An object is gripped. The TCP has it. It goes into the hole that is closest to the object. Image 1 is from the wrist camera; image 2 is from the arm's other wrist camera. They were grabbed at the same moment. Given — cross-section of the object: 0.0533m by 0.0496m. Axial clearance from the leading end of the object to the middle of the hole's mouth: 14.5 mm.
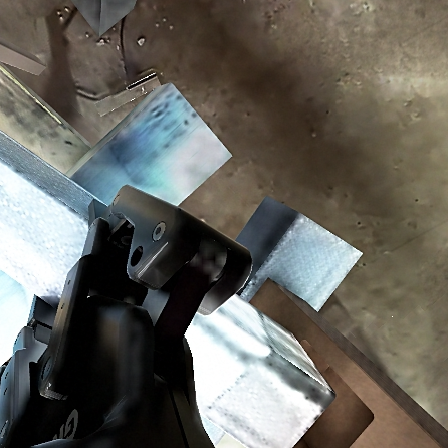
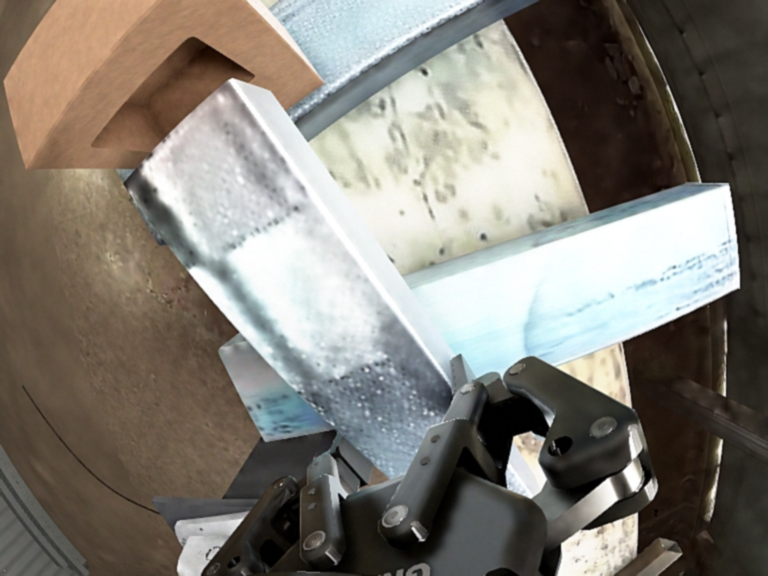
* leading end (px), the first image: (282, 391)
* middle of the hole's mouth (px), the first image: (306, 405)
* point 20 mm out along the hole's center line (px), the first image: (282, 392)
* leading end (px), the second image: (200, 130)
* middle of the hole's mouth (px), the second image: (176, 105)
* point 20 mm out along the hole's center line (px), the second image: (197, 143)
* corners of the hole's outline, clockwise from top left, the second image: (191, 34), (256, 76), (169, 154), (88, 147)
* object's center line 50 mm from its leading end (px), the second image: (276, 233)
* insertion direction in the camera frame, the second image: [-0.54, -0.83, -0.15]
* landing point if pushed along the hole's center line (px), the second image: (185, 103)
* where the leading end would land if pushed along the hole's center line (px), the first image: (299, 400)
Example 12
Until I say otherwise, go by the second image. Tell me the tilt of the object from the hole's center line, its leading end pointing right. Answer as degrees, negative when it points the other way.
-5.1
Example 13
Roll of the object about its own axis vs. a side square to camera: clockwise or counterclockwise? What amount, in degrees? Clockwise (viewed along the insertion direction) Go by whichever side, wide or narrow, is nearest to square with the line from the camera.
counterclockwise, 20.5°
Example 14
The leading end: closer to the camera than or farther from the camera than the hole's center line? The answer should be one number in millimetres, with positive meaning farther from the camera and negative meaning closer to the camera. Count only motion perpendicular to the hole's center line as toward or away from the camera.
3
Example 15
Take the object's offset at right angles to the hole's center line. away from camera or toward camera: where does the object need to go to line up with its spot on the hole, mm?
toward camera, 3 mm
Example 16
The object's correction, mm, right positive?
-3 mm
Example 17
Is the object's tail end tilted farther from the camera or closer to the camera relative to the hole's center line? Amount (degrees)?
farther, 11.7°
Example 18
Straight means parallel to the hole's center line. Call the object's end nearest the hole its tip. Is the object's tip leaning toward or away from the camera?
It's leaning toward the camera.
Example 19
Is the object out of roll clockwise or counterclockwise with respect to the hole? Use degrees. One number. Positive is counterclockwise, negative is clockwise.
-0.8
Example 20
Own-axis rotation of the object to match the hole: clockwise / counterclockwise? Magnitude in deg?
counterclockwise, 0.8°
